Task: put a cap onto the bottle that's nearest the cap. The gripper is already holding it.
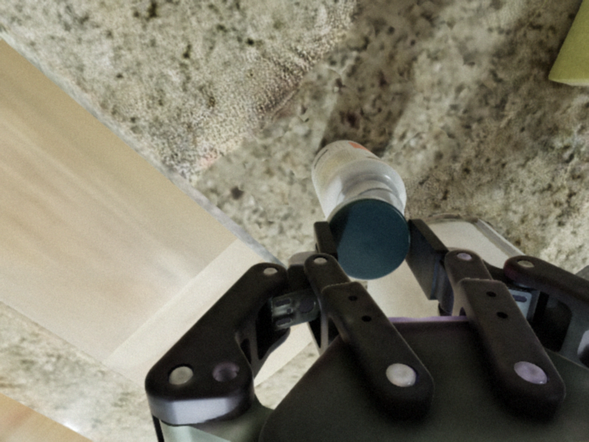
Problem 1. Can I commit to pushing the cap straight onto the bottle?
No. Swing the cap's tail end 5° to the right and 9° toward the bottom of the picture, pivoting on its leading end. Shift the cap 9.5 mm to the right and 4.2 mm toward the top of the picture. Then guide it straight on.
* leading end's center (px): (363, 234)
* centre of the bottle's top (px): (375, 215)
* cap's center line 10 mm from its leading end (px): (366, 239)
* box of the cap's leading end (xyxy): [323, 194, 403, 271]
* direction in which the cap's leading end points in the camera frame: [0.03, -0.22, 0.97]
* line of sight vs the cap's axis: 18°
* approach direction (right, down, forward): [-0.05, -0.37, 0.93]
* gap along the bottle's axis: 14.5 mm
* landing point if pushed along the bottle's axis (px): (357, 223)
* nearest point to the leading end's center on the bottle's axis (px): (382, 226)
